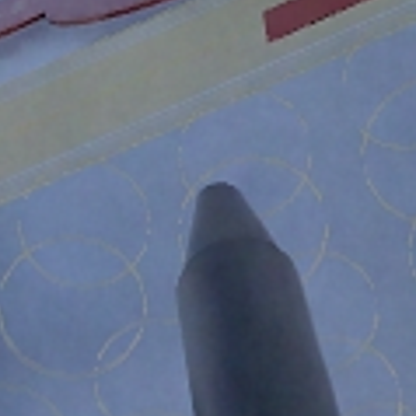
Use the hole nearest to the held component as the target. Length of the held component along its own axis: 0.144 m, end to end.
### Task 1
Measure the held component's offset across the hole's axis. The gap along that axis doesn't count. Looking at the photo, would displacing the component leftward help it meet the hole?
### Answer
No
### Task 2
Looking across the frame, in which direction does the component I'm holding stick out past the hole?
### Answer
To the left.
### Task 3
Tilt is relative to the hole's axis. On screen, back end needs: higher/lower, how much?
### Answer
Higher, 21.3°
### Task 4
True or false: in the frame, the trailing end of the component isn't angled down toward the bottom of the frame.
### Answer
False
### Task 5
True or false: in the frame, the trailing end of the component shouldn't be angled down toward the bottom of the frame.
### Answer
True
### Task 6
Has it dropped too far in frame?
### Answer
No
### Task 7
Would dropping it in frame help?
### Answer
Yes
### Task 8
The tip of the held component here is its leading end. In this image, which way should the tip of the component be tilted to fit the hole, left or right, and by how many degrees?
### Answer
Right, 6.7 degrees
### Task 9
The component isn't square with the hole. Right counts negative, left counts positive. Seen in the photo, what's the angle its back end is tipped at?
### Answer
-6.7°
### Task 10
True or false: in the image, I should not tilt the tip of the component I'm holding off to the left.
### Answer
True
